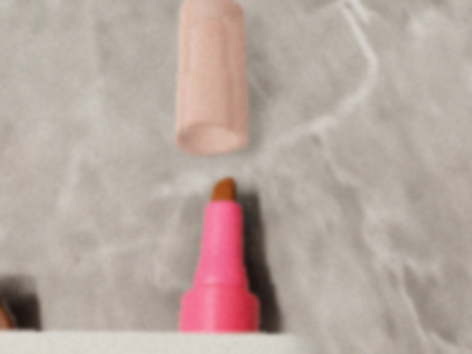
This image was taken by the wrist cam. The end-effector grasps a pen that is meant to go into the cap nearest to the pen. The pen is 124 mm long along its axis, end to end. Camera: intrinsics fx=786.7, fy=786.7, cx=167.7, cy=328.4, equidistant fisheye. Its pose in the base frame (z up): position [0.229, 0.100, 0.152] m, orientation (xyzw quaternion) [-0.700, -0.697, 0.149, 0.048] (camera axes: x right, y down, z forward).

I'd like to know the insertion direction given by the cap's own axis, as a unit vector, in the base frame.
[-1.00, 0.01, 0.01]
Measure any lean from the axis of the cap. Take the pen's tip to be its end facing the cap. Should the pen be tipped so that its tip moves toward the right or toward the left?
Its tip should move toward the left.
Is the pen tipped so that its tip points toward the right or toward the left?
Its tip points toward the right.
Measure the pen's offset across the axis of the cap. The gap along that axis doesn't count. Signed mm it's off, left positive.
-4 mm
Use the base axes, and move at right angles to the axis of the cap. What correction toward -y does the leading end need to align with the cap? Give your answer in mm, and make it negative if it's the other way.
4
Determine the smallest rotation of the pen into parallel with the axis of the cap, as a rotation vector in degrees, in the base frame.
[0, 1, 2]
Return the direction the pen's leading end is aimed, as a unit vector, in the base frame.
[-1.00, 0.04, -0.01]
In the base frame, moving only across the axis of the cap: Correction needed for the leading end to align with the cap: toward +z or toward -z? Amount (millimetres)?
1 mm +z
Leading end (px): [227, 176]
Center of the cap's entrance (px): [209, 139]
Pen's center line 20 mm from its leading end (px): [223, 266]
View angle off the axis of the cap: 61°
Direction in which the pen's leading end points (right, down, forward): [0.06, -0.96, 0.28]
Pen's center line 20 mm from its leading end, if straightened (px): [226, 267]
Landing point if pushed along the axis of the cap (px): [226, 140]
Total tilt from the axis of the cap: 2°
